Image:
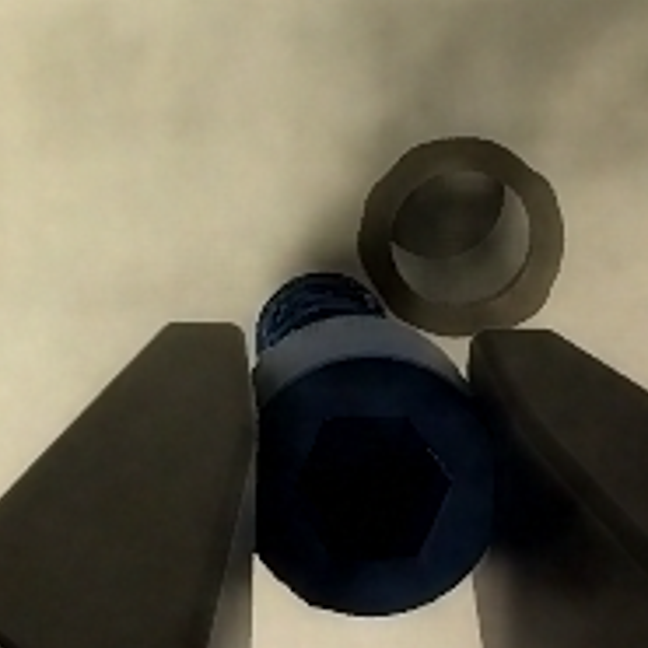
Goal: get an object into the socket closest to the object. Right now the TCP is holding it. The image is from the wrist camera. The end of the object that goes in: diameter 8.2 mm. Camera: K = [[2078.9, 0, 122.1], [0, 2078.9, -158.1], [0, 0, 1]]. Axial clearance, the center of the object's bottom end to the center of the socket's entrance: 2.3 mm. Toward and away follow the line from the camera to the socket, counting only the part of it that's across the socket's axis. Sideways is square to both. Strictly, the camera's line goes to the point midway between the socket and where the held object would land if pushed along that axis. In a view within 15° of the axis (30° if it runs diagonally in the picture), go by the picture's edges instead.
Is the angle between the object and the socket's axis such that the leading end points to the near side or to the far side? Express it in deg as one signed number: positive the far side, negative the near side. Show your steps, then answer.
If it were straight, the object would be seen about 21° from end-on
It's seen about 15° from end-on
Its rear end leans 21 - 15 = 6° to the near side, so its leading end points to the far side
=> 6
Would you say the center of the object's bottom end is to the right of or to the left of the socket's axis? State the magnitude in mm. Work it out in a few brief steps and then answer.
Leading end at [321, 336], socket at [461, 239]
Gap along the axis ≈ 2.3 mm
Pushed straight in, it lands at [317, 323]
Its miss has a component of 164.5 px left
Scale that way ≈ 16.11 px/mm
Offset = 164.5 / 16.11 = 10.2 mm
=> Left, 10.2 mm
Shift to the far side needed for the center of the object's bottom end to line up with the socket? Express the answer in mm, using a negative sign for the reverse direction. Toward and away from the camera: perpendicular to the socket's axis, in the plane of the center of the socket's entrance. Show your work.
Leading end at [321, 336], socket at [461, 239]
Gap along the axis ≈ 2.3 mm
Pushed straight in, it lands at [317, 323]
Its miss has a component of 27.3 px to the far side
Scale that way ≈ 15.57 px/mm
Offset = 27.3 / 15.57 = 1.8 mm
=> -1.8
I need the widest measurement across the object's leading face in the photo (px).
136 px
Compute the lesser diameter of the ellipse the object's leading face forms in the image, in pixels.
132 px
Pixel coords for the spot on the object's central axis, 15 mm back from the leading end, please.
[344, 407]
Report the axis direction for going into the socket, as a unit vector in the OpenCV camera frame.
[0.00, -0.12, 0.99]
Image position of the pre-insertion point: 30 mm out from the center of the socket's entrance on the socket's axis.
[563, 432]
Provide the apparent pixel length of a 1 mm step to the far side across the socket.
15.6
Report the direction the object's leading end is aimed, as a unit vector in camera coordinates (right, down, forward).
[0.01, -0.02, 1.00]
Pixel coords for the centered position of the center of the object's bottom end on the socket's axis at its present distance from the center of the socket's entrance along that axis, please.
[467, 251]
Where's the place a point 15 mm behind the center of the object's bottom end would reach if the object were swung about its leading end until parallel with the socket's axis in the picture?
[347, 433]
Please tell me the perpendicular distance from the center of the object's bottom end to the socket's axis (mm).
10.4 mm
